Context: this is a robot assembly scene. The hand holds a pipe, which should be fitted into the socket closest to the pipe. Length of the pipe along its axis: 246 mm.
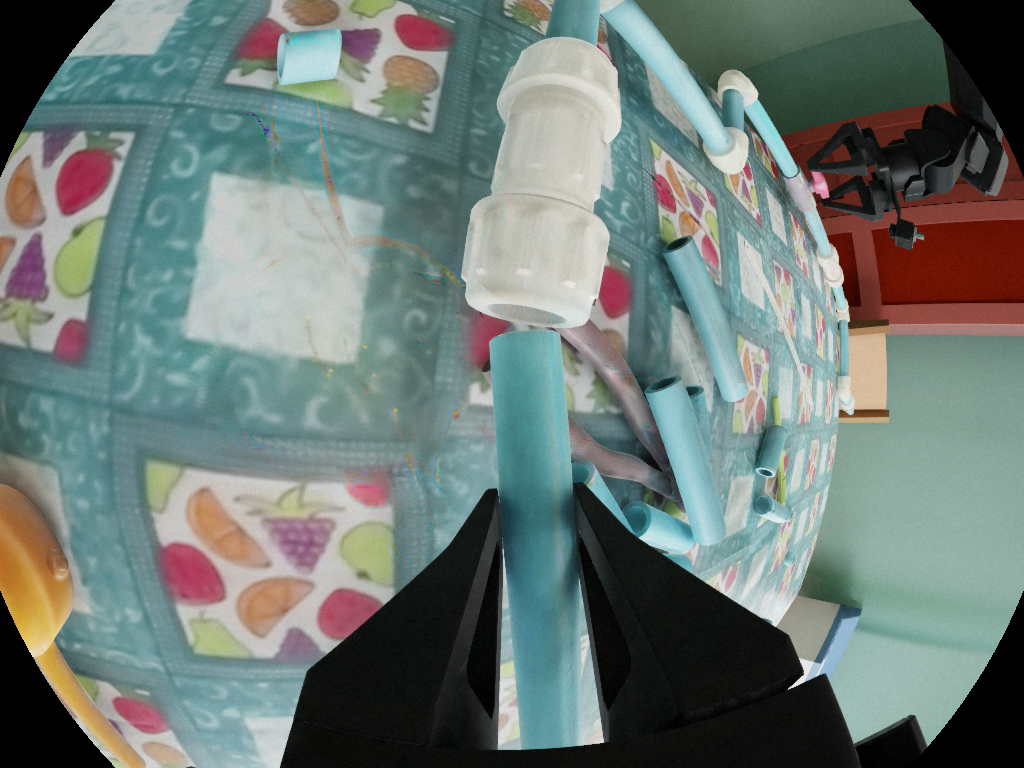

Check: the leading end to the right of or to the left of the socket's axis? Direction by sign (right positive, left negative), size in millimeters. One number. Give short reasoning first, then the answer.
Leading end at (524, 336), socket at (526, 314)
Gap along the axis ≈ 5.3 mm
Pushed straight in, it lands at (527, 319)
Its miss has a component of 1.8 px right
Scale that way ≈ 3.47 px/mm
Offset = 1.8 / 3.47 = 0.5 mm
So: 0.5
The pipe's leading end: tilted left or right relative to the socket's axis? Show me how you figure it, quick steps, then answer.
Leading end at (524, 336)
50 mm back along its center line: (536, 507)
If it were straight, that would be at (495, 501)
The difference has a component of 40.6 px right
At about 3.4 px/mm, that's 40.6 / 3.4 = 11.9 mm
Its rear end leans asin(11.9 / 50) = 14° that way, so its leading end points left
So: left
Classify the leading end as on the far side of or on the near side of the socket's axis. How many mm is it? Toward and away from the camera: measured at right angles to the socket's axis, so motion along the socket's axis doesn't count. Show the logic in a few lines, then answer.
Leading end at (524, 336), socket at (526, 314)
Gap along the axis ≈ 5.3 mm
Pushed straight in, it lands at (527, 319)
Its miss has a component of 4.1 px to the far side
Scale that way ≈ 0.65 px/mm
Offset = 4.1 / 0.65 = 6.3 mm
So: 6.3 mm to the far side
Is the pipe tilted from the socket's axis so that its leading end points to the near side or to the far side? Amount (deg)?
7° to the far side
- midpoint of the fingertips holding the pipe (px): (535, 501)
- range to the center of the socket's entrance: 10.7 cm
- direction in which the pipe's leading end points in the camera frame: [-0.07, -0.99, 0.13]
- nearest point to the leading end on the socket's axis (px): (523, 333)
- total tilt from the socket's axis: 16°
